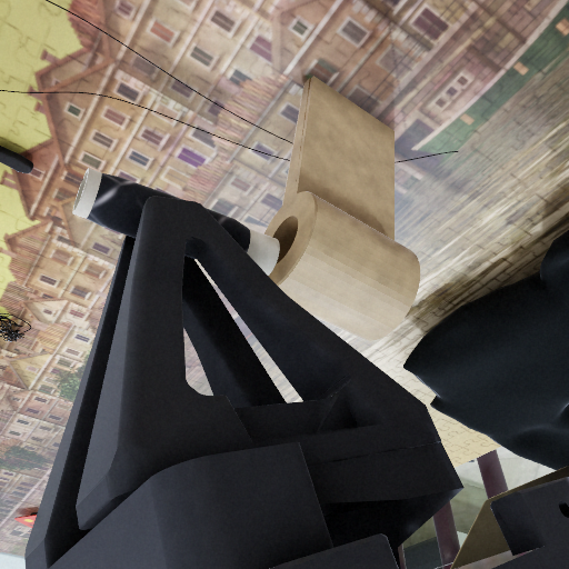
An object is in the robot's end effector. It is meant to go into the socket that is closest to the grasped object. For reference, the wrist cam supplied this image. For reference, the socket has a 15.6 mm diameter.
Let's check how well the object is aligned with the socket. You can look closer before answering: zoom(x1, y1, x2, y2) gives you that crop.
zoom(50, 110, 330, 390)
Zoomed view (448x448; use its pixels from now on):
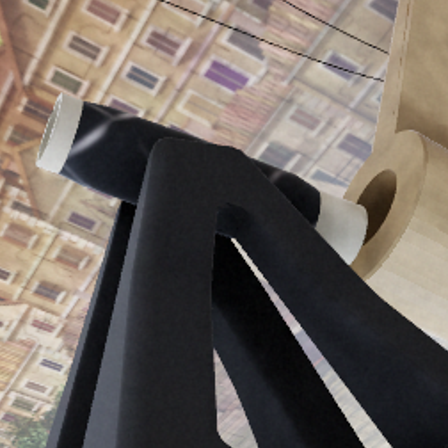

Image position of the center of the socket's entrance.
(371, 208)

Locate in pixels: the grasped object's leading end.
(350, 236)

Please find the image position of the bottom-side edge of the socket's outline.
(351, 247)

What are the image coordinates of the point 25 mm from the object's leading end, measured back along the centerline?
(217, 189)

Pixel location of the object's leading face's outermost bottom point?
(338, 267)

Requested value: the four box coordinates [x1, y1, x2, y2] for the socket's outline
[347, 169, 397, 248]

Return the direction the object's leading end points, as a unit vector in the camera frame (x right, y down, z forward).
[0.85, 0.29, 0.44]

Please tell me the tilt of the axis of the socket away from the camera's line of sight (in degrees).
68°

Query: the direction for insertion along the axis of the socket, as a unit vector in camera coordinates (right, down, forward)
[0.82, 0.40, 0.42]

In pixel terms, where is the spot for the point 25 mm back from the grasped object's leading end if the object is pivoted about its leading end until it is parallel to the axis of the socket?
(222, 173)

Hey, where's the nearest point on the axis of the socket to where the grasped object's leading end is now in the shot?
(358, 201)

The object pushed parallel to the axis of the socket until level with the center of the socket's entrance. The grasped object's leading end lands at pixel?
(363, 243)

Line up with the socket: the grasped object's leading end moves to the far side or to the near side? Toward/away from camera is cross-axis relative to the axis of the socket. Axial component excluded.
far side

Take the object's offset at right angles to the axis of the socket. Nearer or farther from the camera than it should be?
nearer

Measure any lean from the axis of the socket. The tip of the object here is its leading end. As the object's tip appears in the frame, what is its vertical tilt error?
Tip tilted up

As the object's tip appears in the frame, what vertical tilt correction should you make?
Tip tilted down
